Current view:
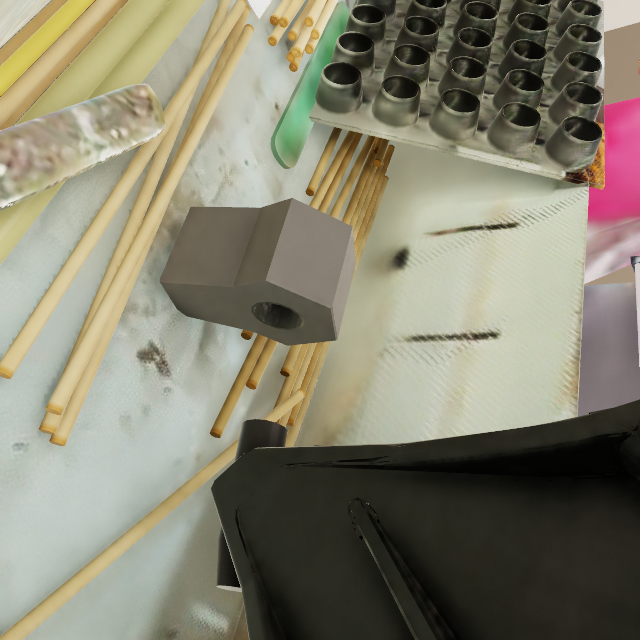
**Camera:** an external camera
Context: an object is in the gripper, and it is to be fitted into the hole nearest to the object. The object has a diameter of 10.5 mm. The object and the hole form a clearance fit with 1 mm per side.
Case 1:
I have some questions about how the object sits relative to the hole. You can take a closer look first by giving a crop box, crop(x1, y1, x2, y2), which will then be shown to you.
crop(200, 300, 400, 500)
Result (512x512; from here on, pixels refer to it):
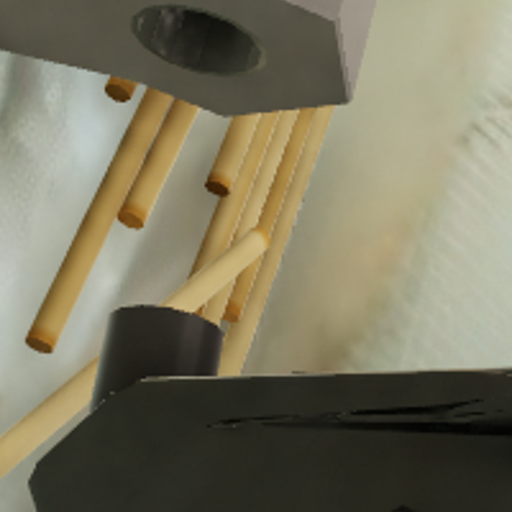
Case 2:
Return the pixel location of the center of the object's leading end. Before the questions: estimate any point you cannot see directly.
(165, 328)
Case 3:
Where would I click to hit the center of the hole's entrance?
(199, 42)
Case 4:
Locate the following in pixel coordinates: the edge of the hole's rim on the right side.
(260, 60)
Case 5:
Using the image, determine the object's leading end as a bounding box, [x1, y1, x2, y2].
[107, 304, 224, 351]
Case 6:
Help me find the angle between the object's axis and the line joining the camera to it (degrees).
69.7 degrees
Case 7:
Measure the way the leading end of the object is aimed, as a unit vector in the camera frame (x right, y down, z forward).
[0.12, -0.84, 0.52]
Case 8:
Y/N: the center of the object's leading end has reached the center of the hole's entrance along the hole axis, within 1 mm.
No
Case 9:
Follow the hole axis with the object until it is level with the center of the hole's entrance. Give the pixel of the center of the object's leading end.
(245, 50)
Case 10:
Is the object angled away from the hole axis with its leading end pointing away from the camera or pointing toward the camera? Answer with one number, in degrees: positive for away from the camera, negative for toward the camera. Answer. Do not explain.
5.1
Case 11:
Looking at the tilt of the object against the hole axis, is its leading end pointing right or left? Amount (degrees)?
Left, 5.1 degrees
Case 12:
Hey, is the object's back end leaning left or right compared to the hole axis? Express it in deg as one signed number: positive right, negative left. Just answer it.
5.1
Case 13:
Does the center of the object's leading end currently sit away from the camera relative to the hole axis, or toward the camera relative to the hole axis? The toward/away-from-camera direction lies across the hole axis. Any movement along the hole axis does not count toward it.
Toward
